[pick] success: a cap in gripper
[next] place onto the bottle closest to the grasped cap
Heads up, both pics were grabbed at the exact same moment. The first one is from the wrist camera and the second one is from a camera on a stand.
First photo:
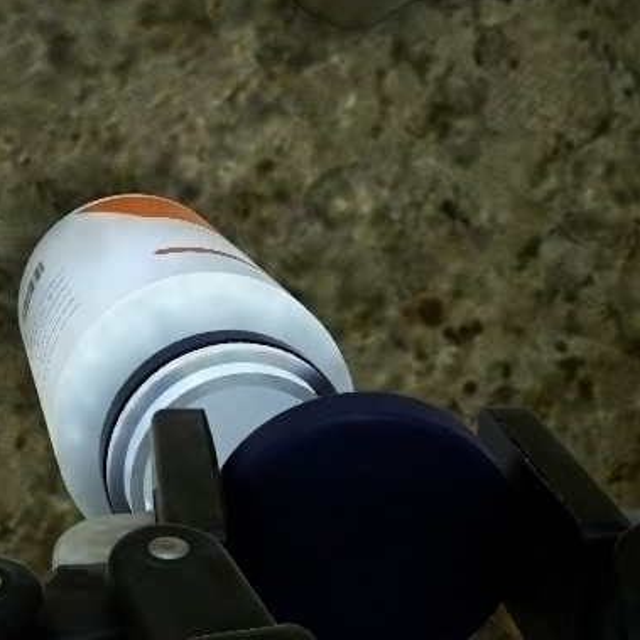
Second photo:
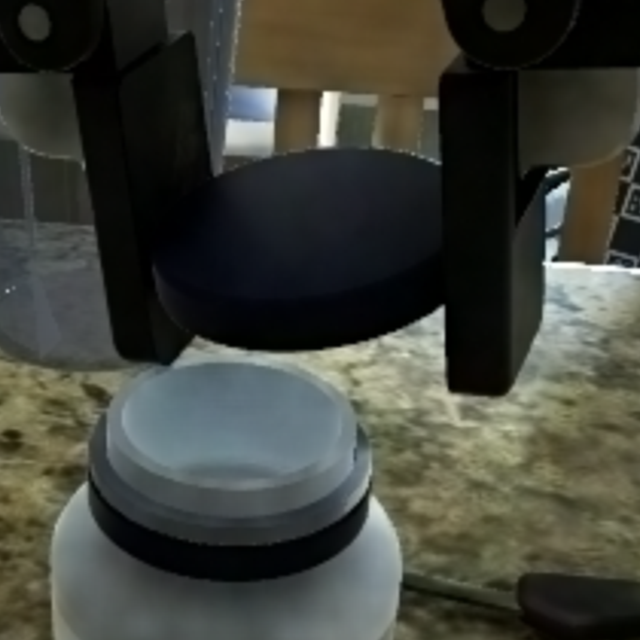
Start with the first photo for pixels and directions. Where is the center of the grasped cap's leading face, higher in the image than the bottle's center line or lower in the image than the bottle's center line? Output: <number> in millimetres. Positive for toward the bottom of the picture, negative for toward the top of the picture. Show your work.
Leading end at (354, 525), bottle at (242, 481)
Gap along the axis ≈ 22.7 mm
Pushed straight on, it lands at (300, 457)
Its miss has a component of 20.0 px toward the top of the picture
Scale that way ≈ 6.46 px/mm
Offset = 20.0 / 6.46 = 3.1 mm
=> -3.1

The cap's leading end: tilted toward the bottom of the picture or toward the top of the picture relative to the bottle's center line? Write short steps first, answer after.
Leading end at (354, 525)
10 mm back along its center line: (370, 572)
If it were straight, that would be at (383, 562)
The difference has a component of 10.7 px toward the bottom of the picture
At about 7.7 px/mm, that's 10.7 / 7.7 = 1.4 mm
Its back end leans asin(1.4 / 10) = 8° that way, so its leading end points toward the top of the picture
=> Up

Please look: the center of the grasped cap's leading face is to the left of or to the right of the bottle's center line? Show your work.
Leading end at (354, 525), bottle at (242, 481)
Gap along the axis ≈ 22.7 mm
Pushed straight on, it lands at (300, 457)
Its miss has a component of 58.1 px to the right
Scale that way ≈ 6.71 px/mm
Offset = 58.1 / 6.71 = 8.7 mm
=> Right
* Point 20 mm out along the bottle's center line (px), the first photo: (281, 543)
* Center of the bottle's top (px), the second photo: (231, 416)
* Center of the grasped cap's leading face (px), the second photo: (314, 263)
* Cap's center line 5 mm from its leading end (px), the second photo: (309, 227)
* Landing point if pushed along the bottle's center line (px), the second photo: (301, 421)

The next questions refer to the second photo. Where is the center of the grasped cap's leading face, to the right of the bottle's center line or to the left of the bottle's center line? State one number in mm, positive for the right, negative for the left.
+9.2

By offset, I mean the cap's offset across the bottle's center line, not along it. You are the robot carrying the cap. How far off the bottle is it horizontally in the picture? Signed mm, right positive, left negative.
+9.2 mm
